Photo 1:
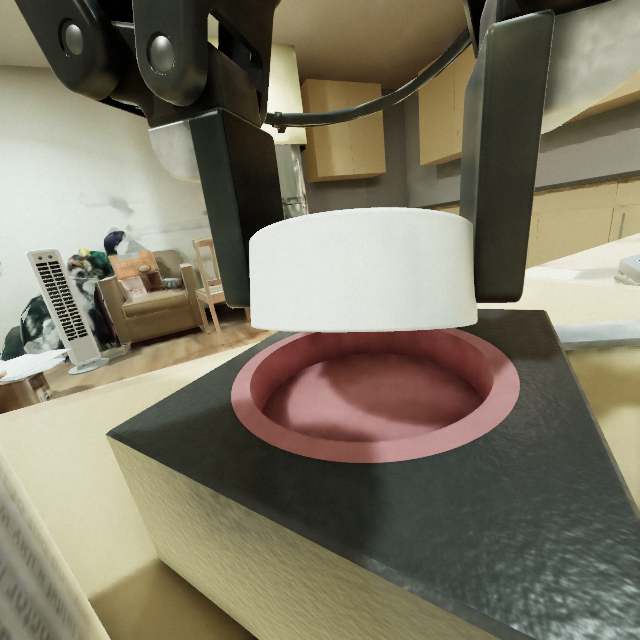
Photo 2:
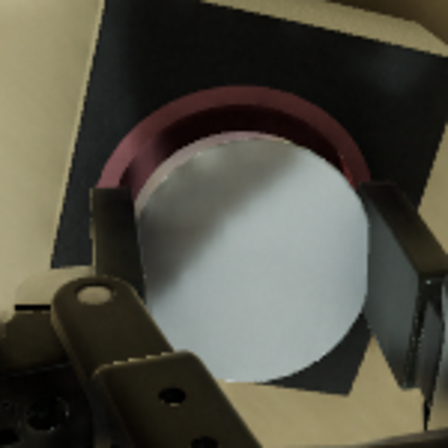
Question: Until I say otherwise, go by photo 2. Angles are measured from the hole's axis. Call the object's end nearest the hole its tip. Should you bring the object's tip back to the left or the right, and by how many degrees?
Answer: The right, 5°
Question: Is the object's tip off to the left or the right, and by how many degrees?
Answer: The left, 5°
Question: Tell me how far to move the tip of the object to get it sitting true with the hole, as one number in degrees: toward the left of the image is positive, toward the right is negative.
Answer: -5°
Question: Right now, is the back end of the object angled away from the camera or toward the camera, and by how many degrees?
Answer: Toward the camera, 15 degrees
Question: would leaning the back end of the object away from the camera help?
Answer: yes
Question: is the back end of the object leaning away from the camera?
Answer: no
